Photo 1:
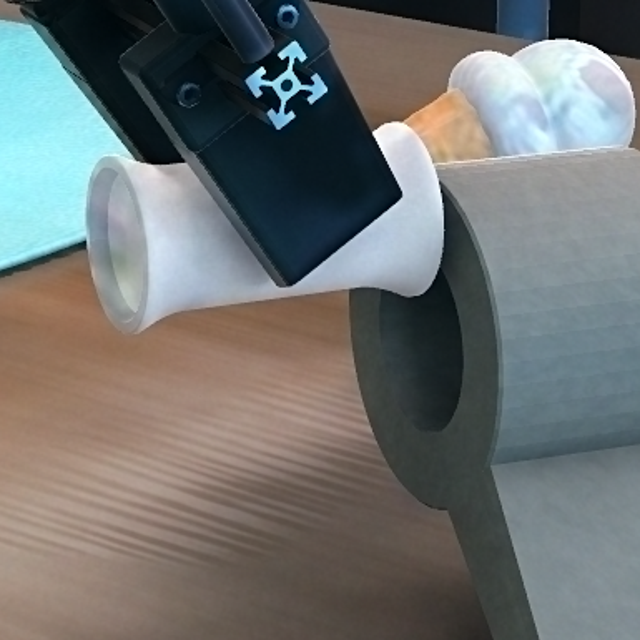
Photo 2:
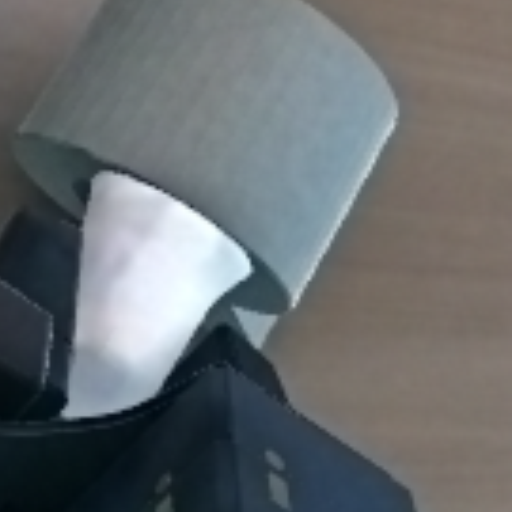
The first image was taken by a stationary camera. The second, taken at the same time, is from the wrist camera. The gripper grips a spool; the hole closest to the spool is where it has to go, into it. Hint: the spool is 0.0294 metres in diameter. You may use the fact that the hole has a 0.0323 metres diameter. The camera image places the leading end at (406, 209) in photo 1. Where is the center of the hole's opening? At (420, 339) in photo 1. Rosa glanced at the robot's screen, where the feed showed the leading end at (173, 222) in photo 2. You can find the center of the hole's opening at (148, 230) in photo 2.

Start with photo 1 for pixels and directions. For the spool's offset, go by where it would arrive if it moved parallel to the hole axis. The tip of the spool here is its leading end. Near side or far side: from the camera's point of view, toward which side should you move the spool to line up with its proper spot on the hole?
Far side
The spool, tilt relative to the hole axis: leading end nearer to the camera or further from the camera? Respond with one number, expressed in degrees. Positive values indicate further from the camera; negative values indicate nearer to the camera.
-0.5
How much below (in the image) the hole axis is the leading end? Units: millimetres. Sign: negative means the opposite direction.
-22.1
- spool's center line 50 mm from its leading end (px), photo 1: (127, 243)
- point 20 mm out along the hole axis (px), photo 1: (312, 352)
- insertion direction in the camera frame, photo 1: [0.93, -0.11, 0.36]
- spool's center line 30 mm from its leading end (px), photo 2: (75, 380)
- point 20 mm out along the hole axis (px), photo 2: (90, 324)
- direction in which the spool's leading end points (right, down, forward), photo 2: [0.53, -0.82, 0.24]
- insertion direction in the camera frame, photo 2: [0.52, -0.82, 0.25]
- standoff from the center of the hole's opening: 1.5 mm
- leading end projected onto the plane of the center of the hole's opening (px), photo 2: (178, 214)
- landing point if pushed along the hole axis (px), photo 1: (414, 208)
